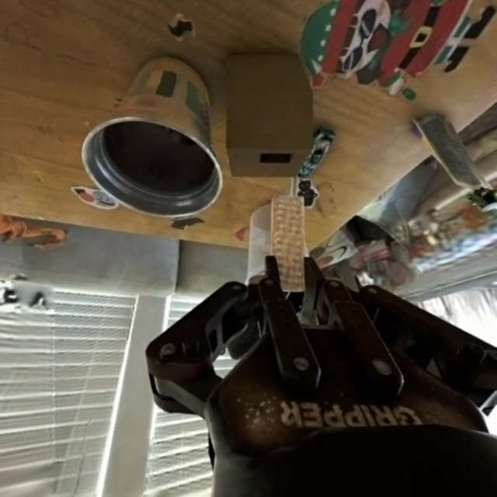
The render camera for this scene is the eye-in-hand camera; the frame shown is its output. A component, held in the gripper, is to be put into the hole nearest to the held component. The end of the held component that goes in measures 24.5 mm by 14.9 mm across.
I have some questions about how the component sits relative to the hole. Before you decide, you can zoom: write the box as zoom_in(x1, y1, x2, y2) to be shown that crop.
zoom_in(170, 90, 390, 310)
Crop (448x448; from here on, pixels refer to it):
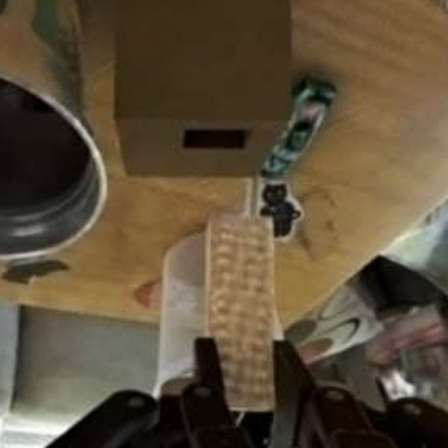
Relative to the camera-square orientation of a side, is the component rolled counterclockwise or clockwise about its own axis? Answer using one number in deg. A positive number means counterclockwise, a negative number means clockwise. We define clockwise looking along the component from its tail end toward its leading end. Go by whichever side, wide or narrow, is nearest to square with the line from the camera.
-11
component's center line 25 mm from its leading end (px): (238, 281)
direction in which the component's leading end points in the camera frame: [0.04, -0.97, 0.22]
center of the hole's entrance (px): (215, 139)
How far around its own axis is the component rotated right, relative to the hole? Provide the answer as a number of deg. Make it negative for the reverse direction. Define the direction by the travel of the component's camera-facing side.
1
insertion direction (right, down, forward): [0.01, -1.00, 0.05]
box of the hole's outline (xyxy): [182, 129, 252, 148]
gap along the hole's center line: 36 mm
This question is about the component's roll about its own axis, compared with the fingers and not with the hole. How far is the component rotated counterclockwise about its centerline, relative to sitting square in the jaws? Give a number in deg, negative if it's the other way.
-1
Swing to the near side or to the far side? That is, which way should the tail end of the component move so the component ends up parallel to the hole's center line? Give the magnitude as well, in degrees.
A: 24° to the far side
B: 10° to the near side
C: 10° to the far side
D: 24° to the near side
C
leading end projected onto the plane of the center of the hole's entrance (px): (238, 136)
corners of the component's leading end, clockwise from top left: (210, 213), (273, 215), (263, 231), (206, 229)
